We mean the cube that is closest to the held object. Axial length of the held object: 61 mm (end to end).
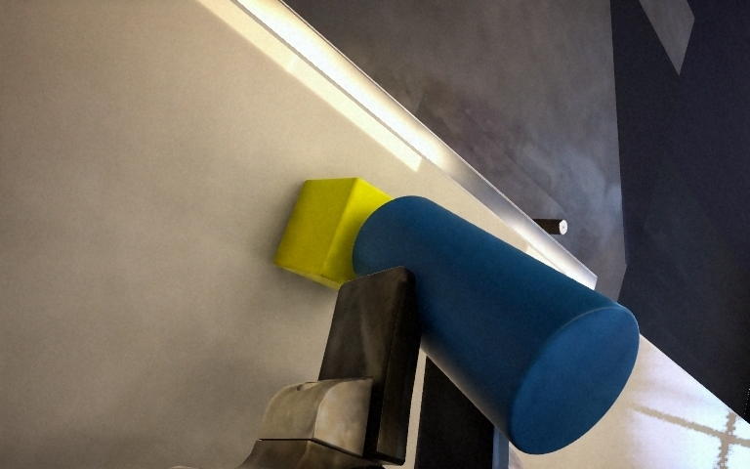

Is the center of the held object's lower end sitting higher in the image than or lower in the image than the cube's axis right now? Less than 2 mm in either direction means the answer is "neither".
neither
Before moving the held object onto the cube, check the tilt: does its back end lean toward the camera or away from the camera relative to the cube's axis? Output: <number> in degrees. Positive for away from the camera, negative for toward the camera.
-7.0
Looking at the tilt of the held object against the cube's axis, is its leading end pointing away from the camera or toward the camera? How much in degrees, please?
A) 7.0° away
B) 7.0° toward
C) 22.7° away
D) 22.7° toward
A
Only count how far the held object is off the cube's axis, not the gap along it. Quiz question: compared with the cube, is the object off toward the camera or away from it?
Away from it
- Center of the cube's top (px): (378, 244)
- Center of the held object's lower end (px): (401, 247)
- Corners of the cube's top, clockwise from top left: (357, 175), (427, 217), (397, 308), (320, 276)
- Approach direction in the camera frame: [-0.62, -0.06, 0.78]
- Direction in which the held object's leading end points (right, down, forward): [-0.45, -0.37, 0.81]
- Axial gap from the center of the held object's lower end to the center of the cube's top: 6 mm
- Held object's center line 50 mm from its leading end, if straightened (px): (575, 268)
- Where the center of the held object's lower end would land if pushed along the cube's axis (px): (388, 246)
